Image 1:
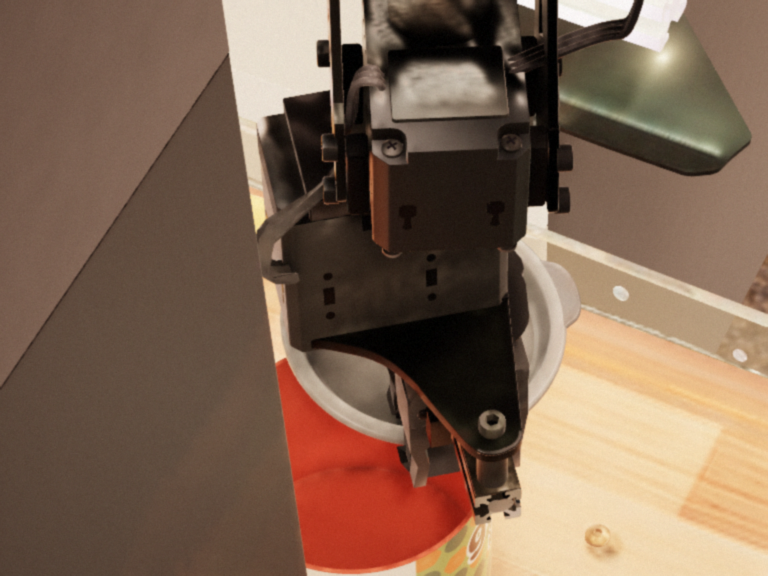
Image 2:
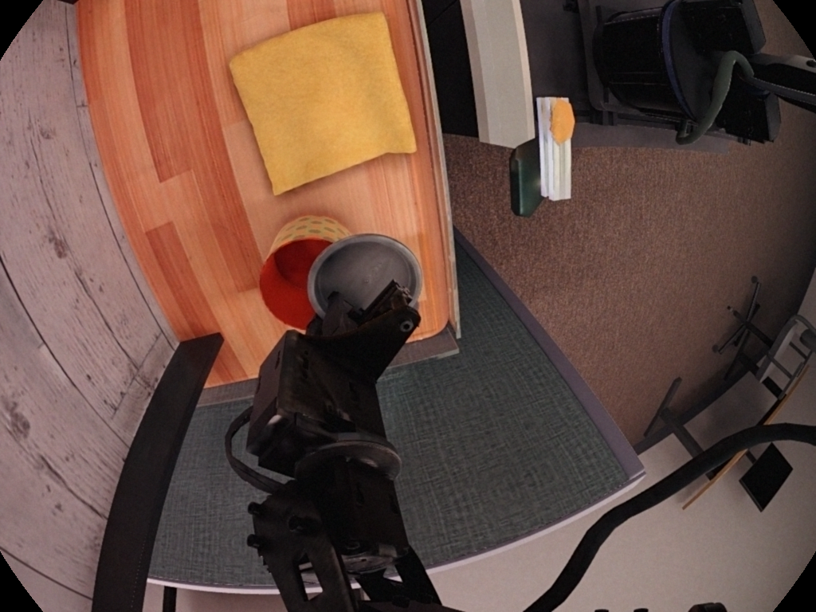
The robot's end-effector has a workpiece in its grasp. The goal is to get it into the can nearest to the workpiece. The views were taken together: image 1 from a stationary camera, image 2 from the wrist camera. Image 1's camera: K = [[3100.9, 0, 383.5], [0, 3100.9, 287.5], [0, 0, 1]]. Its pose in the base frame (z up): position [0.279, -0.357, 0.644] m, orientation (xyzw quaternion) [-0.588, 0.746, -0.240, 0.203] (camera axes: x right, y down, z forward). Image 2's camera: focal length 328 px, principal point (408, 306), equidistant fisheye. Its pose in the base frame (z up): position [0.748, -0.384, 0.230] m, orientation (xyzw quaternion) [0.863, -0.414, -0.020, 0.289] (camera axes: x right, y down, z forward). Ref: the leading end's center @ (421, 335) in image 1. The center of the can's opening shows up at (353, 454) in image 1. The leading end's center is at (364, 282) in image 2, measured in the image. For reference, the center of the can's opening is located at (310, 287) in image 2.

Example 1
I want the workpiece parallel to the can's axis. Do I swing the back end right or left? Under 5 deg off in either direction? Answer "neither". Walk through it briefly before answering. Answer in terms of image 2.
Leading end at (364, 282)
10 mm back along its center line: (366, 291)
If it were straight, that would be at (366, 290)
The difference has a component of 0.2 px right
At about 1.79 px/mm, that's 0.2 / 1.79 = 0.1 mm
Its back end leans asin(0.1 / 10) = 1° that way, so its leading end points left
Answer: neither
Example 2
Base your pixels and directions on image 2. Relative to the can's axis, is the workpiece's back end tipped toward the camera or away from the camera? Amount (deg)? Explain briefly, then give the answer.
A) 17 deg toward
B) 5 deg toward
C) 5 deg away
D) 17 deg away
Leading end at (364, 282)
10 mm back along its center line: (366, 291)
If it were straight, that would be at (366, 290)
The difference has a component of 1.4 px away from the camera
At about 1.58 px/mm, that's 1.4 / 1.58 = 0.9 mm
Its back end leans asin(0.9 / 10) = 5° that way, so its leading end points toward the camera
Answer: C
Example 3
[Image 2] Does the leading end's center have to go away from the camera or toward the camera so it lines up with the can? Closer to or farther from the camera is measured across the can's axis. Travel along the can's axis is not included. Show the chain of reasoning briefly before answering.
Image 2: leading end at (364, 282), can at (310, 287)
Image 1: leading end at (421, 335), can at (353, 454)
Let g be the gap along the axis, d the offset away from image 2's camera, and s the offset to the right in image 2
s ≈ 32.2 mm
In image 2 it looks -6.7 mm out along the axis: 0.47 g + 0.87 d - 0.15 s = -6.7
In image 1 it looks 26.6 mm out along the axis: 0.55 g - 0.55 d + 0.62 s = 26.6
Solving: g = 6.4 mm, d = -5.6 mm
Answer: Away
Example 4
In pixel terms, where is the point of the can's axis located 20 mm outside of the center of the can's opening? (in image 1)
(350, 404)
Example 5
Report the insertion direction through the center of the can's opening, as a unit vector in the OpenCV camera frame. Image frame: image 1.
[0.02, 0.60, 0.80]
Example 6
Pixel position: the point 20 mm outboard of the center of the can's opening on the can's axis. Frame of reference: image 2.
(309, 304)
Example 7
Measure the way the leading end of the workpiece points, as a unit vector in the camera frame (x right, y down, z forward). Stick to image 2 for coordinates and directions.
[-0.21, -0.59, 0.78]
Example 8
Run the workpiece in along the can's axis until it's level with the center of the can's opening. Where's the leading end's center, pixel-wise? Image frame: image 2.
(363, 277)
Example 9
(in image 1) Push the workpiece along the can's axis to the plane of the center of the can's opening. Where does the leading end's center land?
(422, 351)
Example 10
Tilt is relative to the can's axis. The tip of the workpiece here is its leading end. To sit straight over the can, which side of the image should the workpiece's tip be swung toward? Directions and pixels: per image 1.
Right
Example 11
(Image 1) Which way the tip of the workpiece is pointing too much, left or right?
It points too much to the left.
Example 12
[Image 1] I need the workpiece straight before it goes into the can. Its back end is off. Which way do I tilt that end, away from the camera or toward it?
Away from the camera.
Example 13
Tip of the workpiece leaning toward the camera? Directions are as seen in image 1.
No
